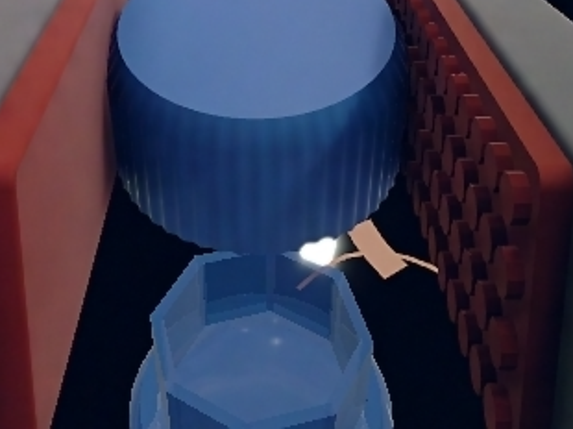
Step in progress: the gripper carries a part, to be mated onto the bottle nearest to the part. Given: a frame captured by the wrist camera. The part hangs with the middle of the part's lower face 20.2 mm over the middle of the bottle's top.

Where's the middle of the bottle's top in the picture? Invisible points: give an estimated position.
(259, 329)
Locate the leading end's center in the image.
(256, 141)
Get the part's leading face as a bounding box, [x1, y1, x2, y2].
[115, 52, 400, 255]
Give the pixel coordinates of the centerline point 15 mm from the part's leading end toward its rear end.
(255, 31)
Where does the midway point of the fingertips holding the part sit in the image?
(254, 32)
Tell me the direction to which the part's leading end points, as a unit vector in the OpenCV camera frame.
[0.04, 0.82, 0.58]
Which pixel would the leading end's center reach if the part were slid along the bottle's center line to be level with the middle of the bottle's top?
(257, 262)
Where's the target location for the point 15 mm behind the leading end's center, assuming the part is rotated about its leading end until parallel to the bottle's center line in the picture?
(256, 32)
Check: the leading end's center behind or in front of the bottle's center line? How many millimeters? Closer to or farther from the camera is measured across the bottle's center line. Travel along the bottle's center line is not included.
behind, 9 mm
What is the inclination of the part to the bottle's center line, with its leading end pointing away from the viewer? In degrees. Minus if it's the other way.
-1
